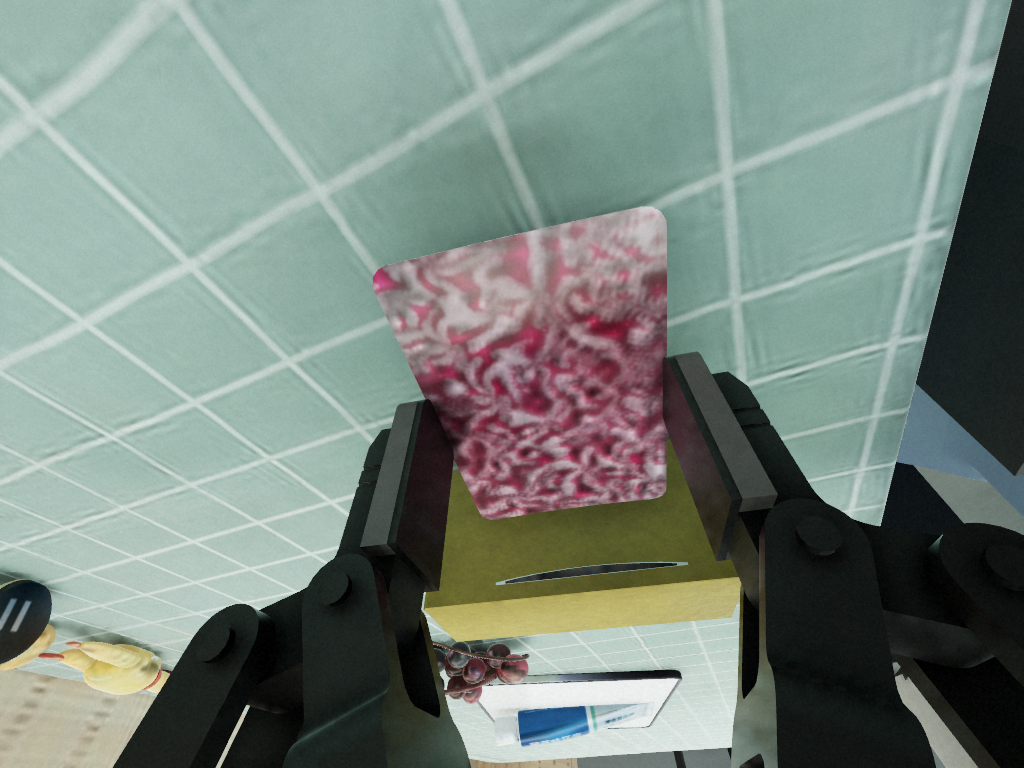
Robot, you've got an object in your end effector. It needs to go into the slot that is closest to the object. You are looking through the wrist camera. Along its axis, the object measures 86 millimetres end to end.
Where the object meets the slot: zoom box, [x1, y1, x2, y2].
[300, 190, 850, 740]
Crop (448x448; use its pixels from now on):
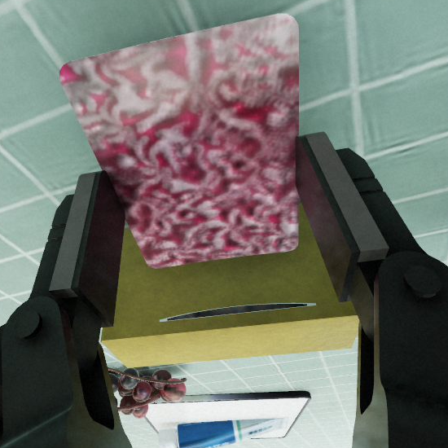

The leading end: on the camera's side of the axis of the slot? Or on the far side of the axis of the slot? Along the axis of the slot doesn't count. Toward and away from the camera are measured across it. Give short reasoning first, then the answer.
Leading end at [221, 259], slot at [234, 310]
Gap along the axis ≈ 28.5 mm
Pushed straight in, it lands at [229, 293]
Its miss has a component of 17.8 px away from the camera
Scale that way ≈ 2.34 px/mm
Offset = 17.8 / 2.34 = 7.6 mm
Final answer: far side

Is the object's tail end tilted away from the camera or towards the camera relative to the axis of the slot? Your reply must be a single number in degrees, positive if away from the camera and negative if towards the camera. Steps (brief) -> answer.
Leading end at [221, 259]
50 mm back along its center line: [198, 160]
If it were straight, that would be at [200, 168]
The difference has a component of 8.9 px away from the camera
At about 2.42 px/mm, that's 8.9 / 2.42 = 3.7 mm
Its tail end leans asin(3.7 / 50) = 4° that way, so its leading end points towards the camera
Final answer: +4

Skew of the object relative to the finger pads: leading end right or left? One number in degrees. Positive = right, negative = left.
0

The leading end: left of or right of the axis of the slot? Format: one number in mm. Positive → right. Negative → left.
-0.5

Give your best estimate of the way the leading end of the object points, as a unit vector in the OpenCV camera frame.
[0.22, 0.76, 0.61]

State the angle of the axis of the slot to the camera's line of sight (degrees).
23 degrees
